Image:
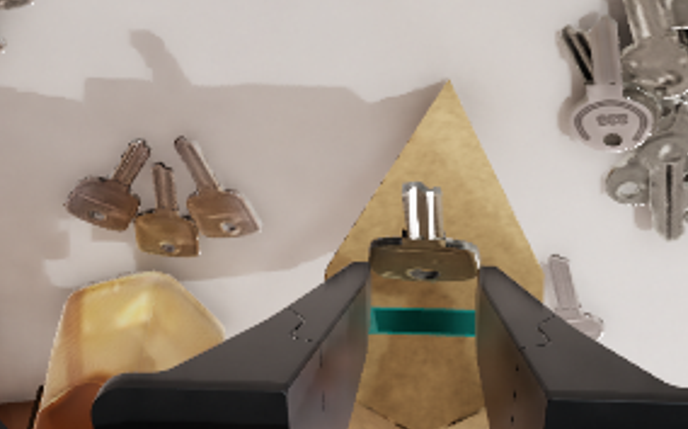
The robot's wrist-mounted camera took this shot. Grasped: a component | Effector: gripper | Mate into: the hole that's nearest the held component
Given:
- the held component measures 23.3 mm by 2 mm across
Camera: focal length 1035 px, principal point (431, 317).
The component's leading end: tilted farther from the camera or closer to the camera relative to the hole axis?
farther
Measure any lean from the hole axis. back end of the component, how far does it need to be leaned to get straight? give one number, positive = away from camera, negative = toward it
+16°
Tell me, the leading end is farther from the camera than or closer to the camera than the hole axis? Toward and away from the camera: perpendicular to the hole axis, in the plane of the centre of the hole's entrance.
closer
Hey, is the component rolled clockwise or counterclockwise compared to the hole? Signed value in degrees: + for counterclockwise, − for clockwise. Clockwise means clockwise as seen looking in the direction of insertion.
0
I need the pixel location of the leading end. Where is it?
(425, 278)
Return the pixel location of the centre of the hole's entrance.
(429, 321)
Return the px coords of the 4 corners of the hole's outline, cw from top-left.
(372, 309), (489, 312), (488, 334), (370, 331)
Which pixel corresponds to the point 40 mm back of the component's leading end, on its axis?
(419, 202)
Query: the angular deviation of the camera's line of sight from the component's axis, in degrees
20 degrees
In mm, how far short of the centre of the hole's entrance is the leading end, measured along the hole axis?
19.9 mm
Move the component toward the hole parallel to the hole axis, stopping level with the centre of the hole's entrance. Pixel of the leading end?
(429, 329)
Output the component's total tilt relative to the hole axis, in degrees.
16 degrees
